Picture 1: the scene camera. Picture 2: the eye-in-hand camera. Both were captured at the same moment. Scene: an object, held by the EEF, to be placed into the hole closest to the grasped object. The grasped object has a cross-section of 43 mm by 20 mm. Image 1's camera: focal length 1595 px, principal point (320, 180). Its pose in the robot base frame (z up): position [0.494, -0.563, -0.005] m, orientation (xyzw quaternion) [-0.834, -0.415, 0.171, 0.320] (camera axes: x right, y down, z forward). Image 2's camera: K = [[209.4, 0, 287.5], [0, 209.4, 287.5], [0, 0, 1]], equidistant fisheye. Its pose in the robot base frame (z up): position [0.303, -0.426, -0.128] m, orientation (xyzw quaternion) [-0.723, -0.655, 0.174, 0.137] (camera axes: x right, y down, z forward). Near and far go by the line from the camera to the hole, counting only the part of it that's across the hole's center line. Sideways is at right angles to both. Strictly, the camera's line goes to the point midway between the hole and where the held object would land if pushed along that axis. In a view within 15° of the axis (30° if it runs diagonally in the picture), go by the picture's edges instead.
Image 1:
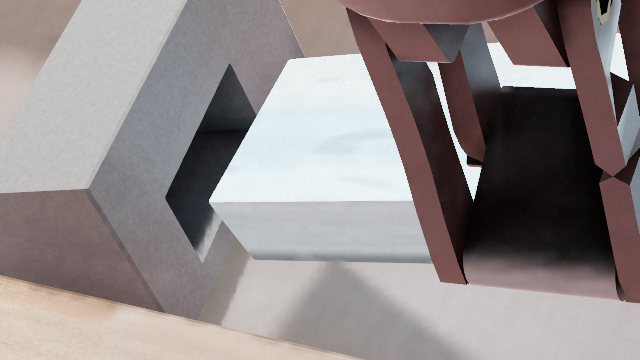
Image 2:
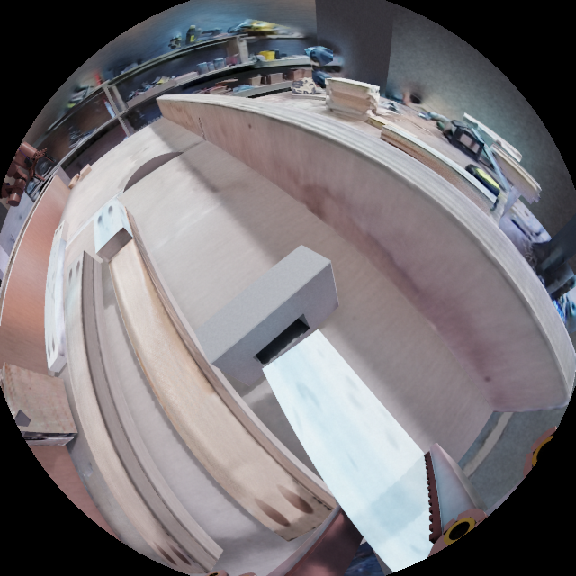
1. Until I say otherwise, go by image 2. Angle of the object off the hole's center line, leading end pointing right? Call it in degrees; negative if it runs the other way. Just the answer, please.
9

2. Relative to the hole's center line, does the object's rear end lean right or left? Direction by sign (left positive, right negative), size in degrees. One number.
9

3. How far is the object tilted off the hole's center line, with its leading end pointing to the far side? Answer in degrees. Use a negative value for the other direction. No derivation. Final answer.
8

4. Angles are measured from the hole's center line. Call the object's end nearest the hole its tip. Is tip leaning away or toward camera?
away

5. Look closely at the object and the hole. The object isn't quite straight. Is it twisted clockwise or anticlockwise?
anticlockwise

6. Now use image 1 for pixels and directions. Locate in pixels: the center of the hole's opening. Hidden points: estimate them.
(216, 160)

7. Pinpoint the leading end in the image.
(271, 158)

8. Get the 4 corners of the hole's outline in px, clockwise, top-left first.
(229, 62), (262, 127), (202, 263), (164, 197)

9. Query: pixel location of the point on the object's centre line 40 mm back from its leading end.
(418, 153)

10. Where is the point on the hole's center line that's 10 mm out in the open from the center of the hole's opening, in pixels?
(254, 158)

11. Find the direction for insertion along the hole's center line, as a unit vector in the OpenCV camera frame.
[-0.90, 0.05, 0.44]

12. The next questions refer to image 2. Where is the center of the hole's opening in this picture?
(283, 342)

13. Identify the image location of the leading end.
(295, 355)

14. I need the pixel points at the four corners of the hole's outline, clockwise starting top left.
(252, 357), (303, 313), (310, 328), (265, 367)

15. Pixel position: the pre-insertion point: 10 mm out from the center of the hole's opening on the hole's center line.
(292, 351)

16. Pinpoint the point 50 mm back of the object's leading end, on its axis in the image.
(338, 418)

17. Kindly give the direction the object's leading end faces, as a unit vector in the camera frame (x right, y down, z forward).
[-0.43, -0.49, 0.76]

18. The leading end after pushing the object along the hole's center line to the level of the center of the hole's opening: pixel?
(282, 342)

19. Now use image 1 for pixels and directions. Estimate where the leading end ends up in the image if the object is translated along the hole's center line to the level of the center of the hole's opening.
(215, 161)

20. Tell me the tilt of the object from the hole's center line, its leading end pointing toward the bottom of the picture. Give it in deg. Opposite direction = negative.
-1

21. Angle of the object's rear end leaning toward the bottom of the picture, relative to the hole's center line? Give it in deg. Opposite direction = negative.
1
